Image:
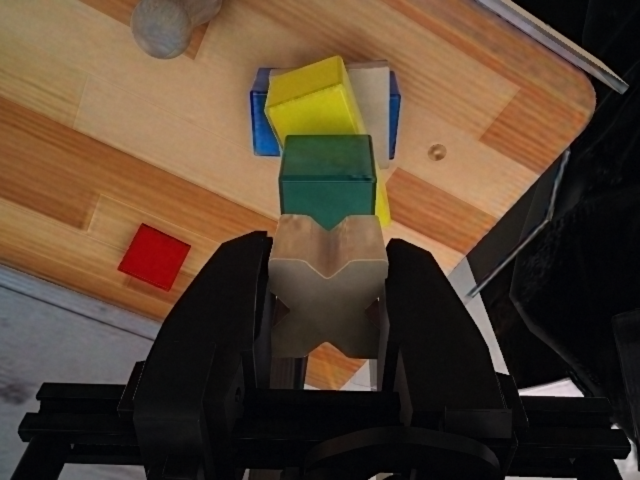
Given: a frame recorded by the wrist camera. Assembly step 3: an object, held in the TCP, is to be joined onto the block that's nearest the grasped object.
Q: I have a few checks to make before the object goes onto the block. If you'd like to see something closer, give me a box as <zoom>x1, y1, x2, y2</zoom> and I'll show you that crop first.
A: <zoom>150, 50, 480, 380</zoom>
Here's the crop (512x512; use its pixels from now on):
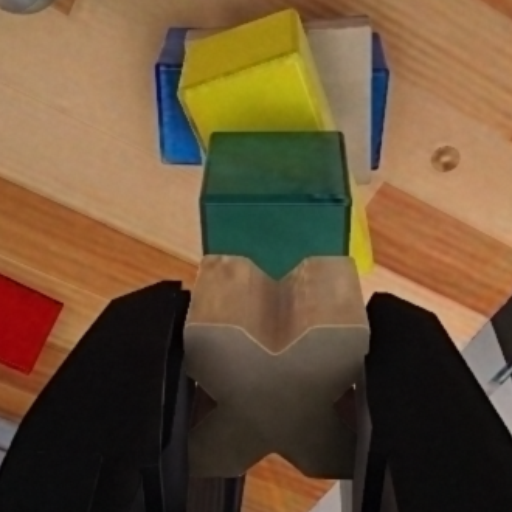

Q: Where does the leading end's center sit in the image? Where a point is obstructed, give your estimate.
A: (276, 324)

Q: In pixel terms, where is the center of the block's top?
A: (275, 261)

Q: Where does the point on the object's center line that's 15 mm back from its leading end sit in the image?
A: (275, 369)

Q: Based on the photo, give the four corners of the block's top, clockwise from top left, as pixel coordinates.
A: (197, 199), (353, 198), (346, 317), (206, 317)

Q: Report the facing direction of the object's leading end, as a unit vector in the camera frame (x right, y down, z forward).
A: [0.02, -0.41, 0.91]

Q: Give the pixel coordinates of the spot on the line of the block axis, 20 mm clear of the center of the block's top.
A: (274, 324)

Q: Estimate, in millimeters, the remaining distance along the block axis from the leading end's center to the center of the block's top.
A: 31.8 mm

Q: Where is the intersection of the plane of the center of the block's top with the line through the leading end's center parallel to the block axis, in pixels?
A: (277, 220)

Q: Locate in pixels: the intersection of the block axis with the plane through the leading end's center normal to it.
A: (274, 368)

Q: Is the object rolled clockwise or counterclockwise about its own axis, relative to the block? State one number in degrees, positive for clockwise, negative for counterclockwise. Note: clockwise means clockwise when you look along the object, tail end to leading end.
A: 1

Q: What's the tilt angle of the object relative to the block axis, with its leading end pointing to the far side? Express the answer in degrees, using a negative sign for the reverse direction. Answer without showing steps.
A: 13

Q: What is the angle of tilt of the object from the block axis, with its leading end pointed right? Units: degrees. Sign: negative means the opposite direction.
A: 0

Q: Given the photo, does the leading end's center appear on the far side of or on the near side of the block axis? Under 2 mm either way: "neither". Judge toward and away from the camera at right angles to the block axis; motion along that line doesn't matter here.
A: Near side

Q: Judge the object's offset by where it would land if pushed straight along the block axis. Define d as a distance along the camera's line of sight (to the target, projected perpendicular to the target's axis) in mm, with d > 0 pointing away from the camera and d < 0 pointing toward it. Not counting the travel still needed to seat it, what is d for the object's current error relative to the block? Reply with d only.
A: -9.7
